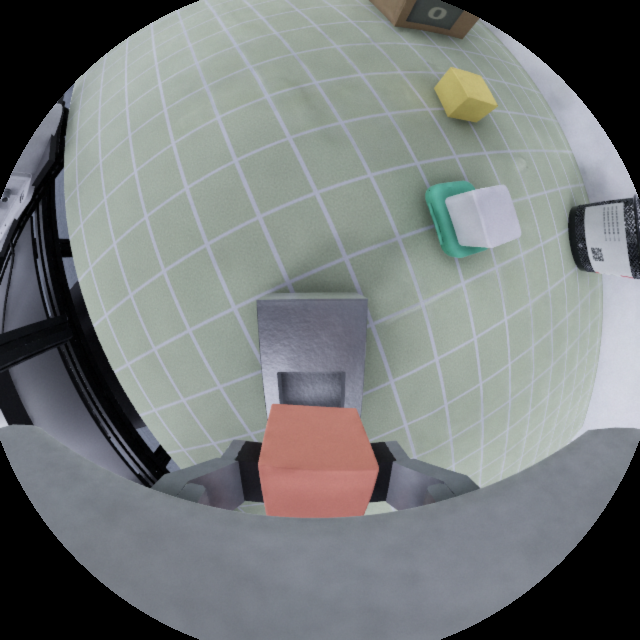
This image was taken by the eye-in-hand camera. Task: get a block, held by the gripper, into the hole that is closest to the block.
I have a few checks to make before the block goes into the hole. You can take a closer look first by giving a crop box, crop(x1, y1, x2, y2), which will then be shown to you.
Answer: crop(210, 320, 420, 530)
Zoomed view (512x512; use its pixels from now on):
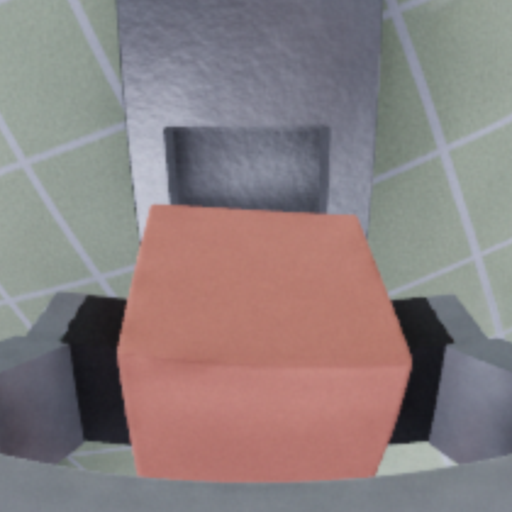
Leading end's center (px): [250, 290]
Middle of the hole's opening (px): [248, 198]
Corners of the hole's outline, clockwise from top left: [163, 126], [331, 123], [325, 259], [175, 262]
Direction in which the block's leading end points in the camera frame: [-0.03, -0.20, 0.98]
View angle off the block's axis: 40°
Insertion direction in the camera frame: [-0.04, -0.21, 0.98]
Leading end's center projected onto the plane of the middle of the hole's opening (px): [247, 191]
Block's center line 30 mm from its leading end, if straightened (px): [254, 424]
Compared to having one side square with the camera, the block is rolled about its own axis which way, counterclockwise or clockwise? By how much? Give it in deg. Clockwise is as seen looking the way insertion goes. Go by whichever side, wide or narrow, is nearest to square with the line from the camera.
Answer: Clockwise, 3°
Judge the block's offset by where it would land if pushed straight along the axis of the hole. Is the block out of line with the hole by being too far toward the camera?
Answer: Yes
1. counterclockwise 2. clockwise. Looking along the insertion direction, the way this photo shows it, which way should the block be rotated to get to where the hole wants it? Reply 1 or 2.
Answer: 1
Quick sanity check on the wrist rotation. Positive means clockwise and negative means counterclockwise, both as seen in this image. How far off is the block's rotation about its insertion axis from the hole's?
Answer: 4°
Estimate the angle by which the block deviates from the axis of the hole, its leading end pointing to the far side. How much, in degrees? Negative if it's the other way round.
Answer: 1
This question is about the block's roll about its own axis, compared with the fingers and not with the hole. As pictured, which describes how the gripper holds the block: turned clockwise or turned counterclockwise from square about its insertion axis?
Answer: It's held turned clockwise from square.
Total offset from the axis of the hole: 2 mm
